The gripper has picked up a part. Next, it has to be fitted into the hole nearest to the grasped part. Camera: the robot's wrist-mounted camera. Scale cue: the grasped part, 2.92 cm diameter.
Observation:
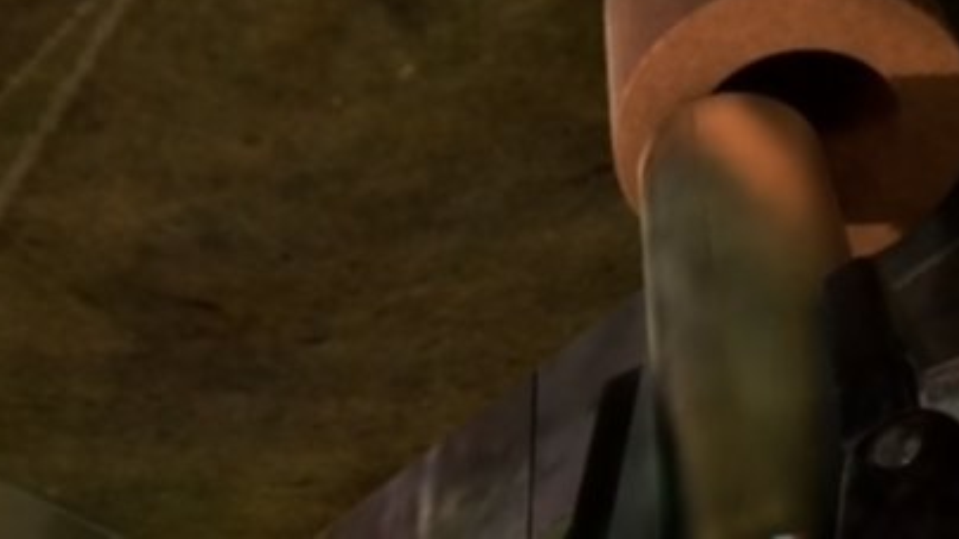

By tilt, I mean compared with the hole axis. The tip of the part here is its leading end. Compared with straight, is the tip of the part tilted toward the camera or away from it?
The tip is tilted 2° away from the camera.
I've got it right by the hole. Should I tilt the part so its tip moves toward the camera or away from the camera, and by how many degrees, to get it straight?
Tip toward the camera, 2°
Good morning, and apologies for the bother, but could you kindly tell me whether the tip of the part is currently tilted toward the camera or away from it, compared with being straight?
Away
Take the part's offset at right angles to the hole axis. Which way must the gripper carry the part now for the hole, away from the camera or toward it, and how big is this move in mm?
Toward the camera, 1.1 mm.
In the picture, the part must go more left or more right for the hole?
More right
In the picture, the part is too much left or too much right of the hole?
Too much left
